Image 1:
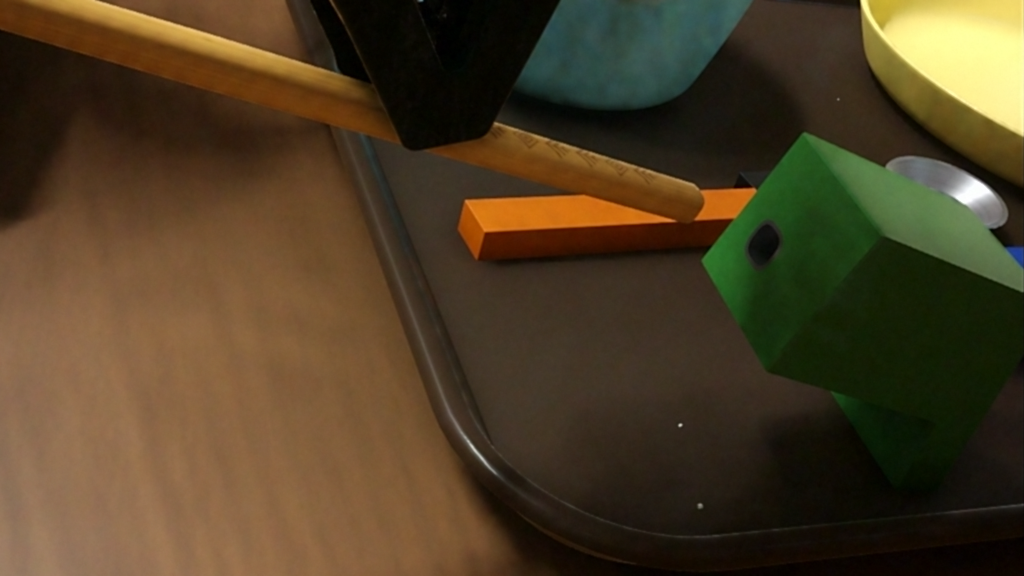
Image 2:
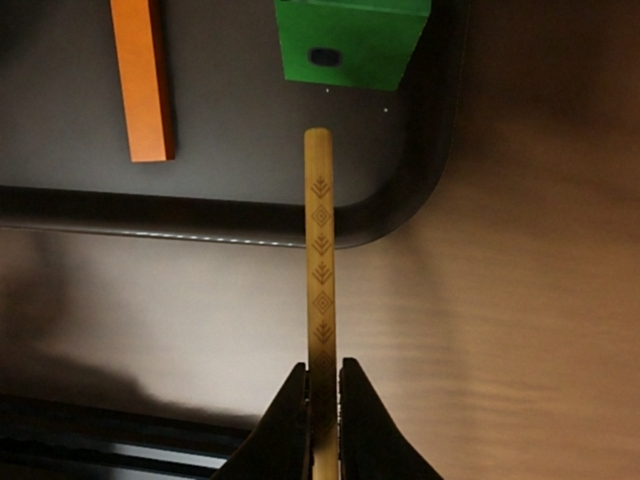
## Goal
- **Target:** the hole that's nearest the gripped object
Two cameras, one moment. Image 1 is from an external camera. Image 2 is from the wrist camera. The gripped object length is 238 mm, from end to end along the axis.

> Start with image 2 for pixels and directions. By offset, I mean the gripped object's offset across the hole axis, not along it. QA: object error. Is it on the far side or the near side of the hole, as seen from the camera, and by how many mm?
Near side, 2.9 mm
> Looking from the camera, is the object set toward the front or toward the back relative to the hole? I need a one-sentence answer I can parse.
It is set toward the front.
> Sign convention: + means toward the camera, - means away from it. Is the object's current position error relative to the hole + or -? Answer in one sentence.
The error is +.
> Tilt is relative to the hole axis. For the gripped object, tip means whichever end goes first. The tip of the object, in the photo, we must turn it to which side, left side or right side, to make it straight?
right
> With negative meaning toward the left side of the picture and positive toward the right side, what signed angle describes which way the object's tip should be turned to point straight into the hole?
+7°
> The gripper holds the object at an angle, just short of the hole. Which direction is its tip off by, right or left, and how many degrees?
Left, 7 degrees
